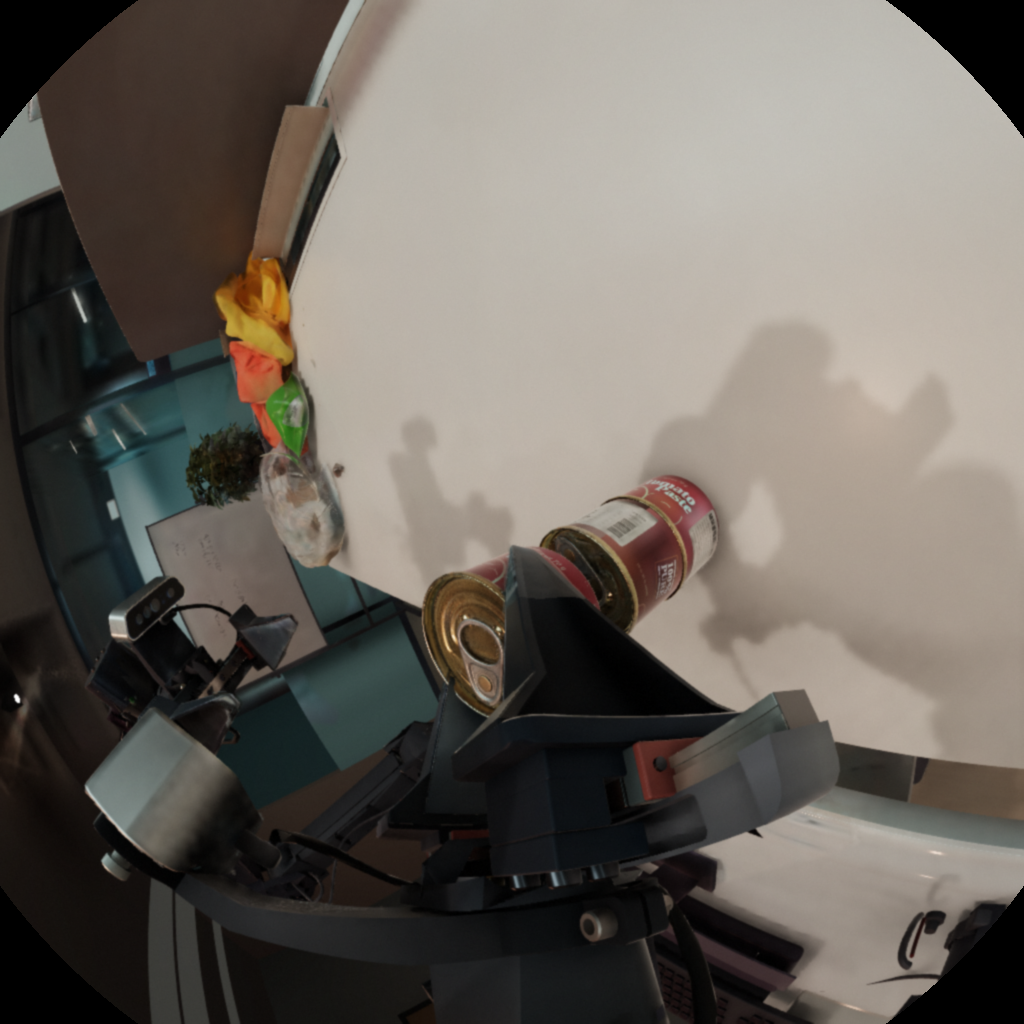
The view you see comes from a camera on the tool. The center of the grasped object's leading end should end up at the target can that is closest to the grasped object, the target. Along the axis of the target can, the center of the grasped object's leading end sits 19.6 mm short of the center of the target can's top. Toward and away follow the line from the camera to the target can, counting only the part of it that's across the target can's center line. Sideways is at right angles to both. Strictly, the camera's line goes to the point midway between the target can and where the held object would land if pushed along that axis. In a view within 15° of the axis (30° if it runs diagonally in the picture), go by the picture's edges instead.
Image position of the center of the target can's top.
(581, 589)
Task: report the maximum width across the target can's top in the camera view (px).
131 px
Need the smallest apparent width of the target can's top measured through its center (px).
78 px
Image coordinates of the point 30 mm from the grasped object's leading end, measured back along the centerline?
(493, 642)
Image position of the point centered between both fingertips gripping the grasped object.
(497, 604)
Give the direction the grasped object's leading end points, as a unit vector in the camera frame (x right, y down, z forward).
[0.65, -0.20, 0.73]
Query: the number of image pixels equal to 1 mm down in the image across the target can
2.4
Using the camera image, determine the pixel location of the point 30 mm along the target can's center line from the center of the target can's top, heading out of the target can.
(527, 625)
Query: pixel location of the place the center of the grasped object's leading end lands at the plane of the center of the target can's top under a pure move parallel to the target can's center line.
(580, 588)
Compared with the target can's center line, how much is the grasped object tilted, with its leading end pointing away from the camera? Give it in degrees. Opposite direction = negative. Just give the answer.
16
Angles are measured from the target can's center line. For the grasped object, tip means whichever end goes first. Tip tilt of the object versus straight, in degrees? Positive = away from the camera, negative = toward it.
+16°
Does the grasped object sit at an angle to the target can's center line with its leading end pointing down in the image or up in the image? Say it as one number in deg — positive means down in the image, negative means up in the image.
1
